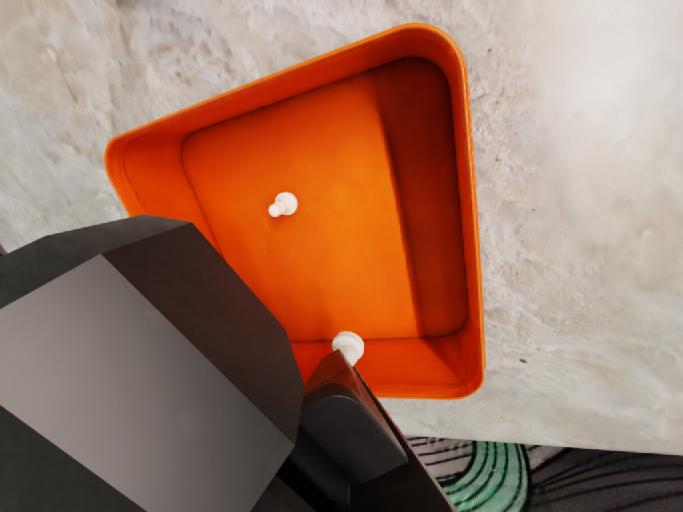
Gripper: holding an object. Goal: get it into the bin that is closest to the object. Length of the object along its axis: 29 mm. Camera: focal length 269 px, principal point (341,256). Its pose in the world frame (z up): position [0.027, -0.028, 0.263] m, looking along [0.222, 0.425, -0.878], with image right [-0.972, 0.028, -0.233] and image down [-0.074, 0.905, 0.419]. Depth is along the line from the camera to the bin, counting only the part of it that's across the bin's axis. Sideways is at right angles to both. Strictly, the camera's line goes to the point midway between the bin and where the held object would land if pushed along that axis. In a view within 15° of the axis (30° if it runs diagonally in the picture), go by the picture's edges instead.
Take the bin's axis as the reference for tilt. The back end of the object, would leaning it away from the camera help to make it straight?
No
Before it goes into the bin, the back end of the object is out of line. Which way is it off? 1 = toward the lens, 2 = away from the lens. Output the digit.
2
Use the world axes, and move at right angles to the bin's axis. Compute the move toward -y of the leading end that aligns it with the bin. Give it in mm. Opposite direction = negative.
38.2
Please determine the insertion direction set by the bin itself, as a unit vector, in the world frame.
[0.00, 0.00, -1.00]
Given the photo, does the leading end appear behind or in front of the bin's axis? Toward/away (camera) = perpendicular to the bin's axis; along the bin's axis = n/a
behind
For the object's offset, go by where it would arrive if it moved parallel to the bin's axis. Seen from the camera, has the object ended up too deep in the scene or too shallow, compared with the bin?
Too deep
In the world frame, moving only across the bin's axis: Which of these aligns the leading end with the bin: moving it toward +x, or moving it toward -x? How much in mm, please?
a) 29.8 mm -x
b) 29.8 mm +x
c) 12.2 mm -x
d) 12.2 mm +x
b
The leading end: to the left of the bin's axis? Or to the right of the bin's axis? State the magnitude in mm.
42.9 mm right
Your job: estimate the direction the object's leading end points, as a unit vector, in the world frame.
[-0.07, -0.06, -1.00]
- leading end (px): (349,342)
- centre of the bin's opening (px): (294,278)
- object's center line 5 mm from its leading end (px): (347,348)
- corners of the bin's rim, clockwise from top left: (91,147), (458,5), (485,400), (227,391)
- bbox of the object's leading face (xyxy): [335, 330, 364, 353]
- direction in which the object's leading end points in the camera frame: [0.30, -0.47, 0.83]
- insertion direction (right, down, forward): [0.23, -0.42, 0.88]
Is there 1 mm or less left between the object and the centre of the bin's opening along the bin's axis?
yes
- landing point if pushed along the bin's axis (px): (349,340)
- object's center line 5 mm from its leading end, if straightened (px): (347,348)
